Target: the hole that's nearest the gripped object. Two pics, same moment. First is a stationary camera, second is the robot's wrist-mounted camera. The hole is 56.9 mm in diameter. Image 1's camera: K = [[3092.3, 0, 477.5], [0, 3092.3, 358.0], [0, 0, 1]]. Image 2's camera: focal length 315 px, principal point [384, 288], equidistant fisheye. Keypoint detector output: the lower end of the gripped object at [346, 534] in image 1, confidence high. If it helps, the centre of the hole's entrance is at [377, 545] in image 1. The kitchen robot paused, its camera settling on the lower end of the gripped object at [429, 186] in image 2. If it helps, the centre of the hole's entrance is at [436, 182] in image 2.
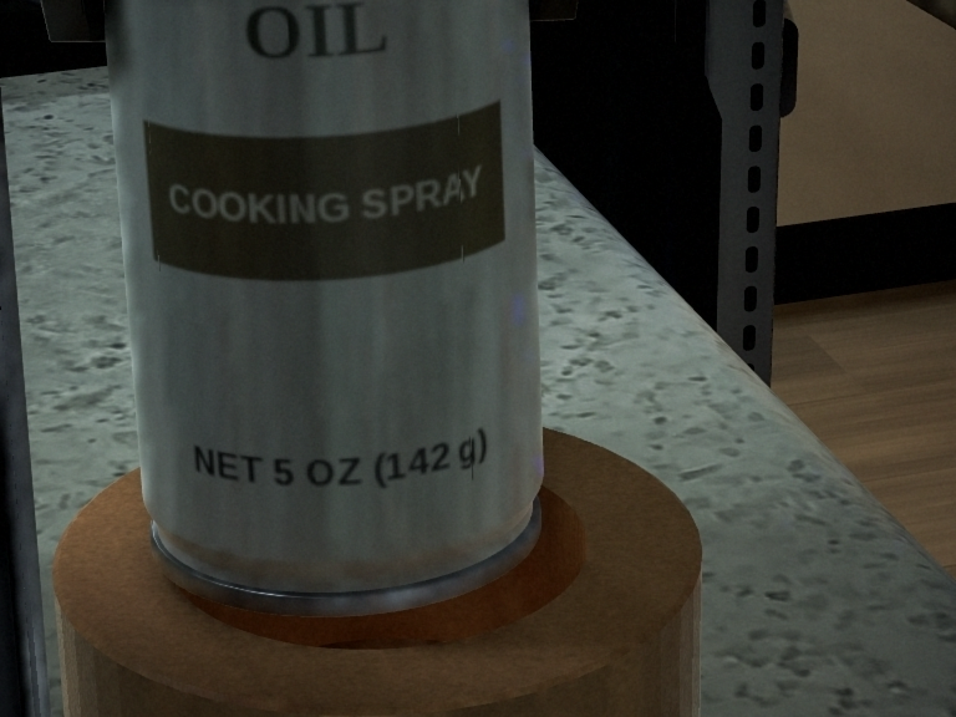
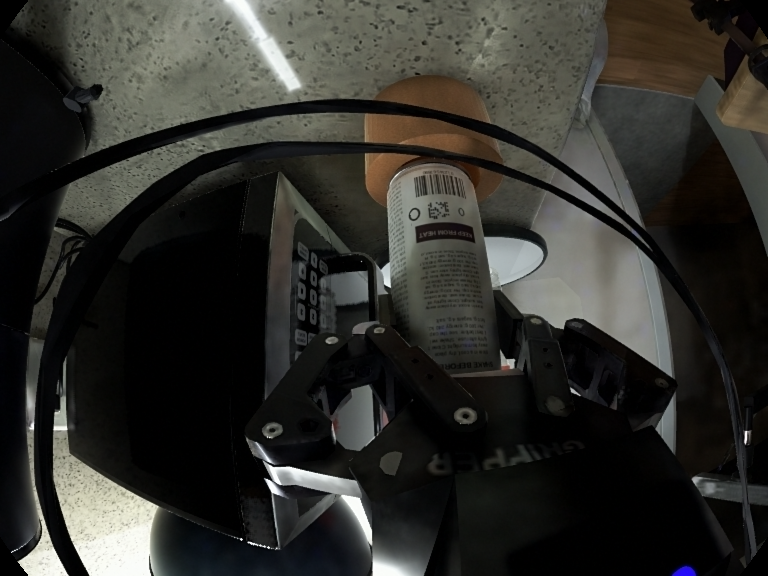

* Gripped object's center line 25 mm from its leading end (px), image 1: [336, 360]
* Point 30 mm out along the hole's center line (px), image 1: [370, 342]
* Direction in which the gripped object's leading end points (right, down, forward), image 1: [0.04, 0.93, 0.36]
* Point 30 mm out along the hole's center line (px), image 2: [441, 224]
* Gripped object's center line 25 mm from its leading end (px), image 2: [433, 219]
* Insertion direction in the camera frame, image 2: [-0.04, -0.96, 0.27]
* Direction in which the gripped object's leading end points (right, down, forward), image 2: [-0.03, -0.94, 0.33]
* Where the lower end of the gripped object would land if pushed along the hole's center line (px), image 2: [429, 183]
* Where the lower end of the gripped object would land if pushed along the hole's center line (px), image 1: [347, 550]

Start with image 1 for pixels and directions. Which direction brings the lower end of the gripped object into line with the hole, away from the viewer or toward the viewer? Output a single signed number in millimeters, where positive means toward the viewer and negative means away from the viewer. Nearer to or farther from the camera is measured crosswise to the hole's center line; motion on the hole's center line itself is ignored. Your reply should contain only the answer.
-1.1

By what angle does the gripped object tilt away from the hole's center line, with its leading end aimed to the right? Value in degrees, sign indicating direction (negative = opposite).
1

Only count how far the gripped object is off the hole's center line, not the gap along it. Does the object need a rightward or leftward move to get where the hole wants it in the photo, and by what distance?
Rightward, 4.1 mm

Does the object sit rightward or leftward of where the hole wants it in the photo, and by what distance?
Leftward, 4.1 mm

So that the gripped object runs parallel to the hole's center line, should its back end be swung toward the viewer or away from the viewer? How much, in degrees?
Toward, 4 degrees

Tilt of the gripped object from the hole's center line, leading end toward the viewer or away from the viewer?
Toward
